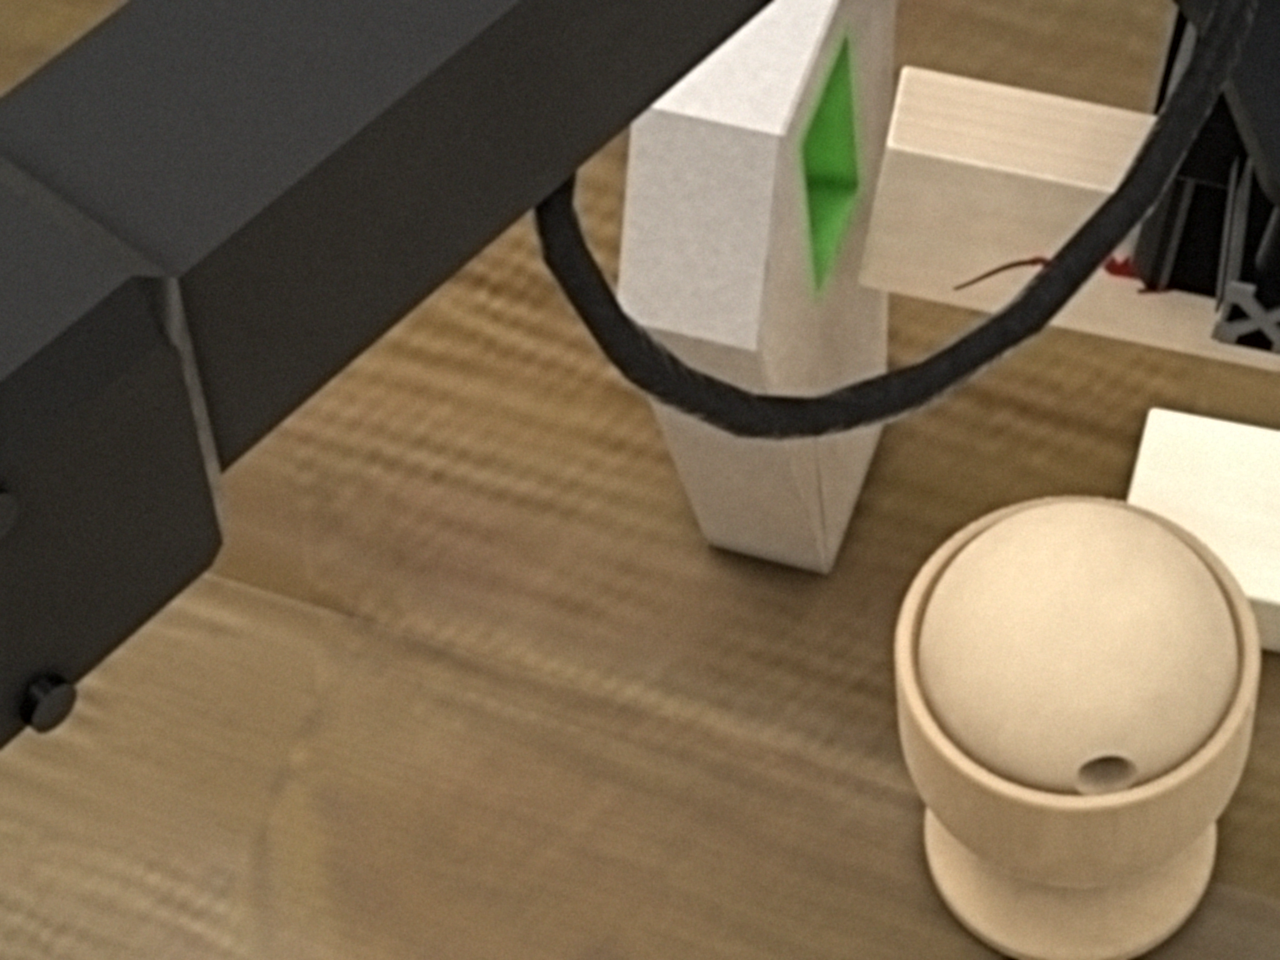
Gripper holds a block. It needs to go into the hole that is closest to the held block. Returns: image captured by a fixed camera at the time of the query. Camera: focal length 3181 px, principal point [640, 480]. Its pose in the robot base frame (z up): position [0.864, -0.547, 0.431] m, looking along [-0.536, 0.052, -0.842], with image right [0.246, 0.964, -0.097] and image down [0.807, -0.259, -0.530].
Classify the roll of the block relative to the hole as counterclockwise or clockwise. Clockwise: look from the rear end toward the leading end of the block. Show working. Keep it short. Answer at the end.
Across its leading end, its midline runs from [871, 218] to [888, 137]
Matched to the hole, that would run from [870, 221] to [888, 133]
So it's rolled about 7° clockwise
So: clockwise
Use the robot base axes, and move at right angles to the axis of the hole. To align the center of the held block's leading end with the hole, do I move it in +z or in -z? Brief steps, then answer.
Move down in the image ≈ 0.1 mm, along [0.67, -0.45, -0.59]
Move away from the camera ≈ -5.2 mm, along [-0.49, 0.33, -0.81]
z: 0.1 × -0.59 + -5.2 × -0.81 = 4.2 mm
So: +z
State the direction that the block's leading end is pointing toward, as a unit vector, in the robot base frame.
[-0.43, -0.89, 0.16]
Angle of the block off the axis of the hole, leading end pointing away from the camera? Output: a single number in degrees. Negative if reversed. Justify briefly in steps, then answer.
If it were straight, the block would be seen about 78° from end-on
It's seen about 90° from end-on
Its rear end leans 90 - 78 = 12° away from the camera, so its leading end points toward the camera
So: -12
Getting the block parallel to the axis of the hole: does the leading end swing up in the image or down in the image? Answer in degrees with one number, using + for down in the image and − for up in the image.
-1
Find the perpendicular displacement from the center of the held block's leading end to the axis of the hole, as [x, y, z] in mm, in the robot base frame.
[2.6, -1.7, 4.1]
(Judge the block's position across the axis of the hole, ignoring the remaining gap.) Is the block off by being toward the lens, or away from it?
Away from the lens, 5.2 mm.
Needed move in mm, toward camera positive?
5.2 mm
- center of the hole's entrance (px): [831, 167]
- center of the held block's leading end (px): [879, 177]
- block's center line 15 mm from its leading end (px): [987, 199]
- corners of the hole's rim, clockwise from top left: [846, 33], [858, 186], [816, 295], [802, 146]
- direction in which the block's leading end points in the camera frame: [-0.98, -0.20, 0.05]
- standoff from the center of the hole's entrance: 5.7 mm
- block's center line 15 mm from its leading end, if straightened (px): [985, 200]
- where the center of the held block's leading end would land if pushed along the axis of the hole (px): [839, 168]
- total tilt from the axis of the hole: 12°
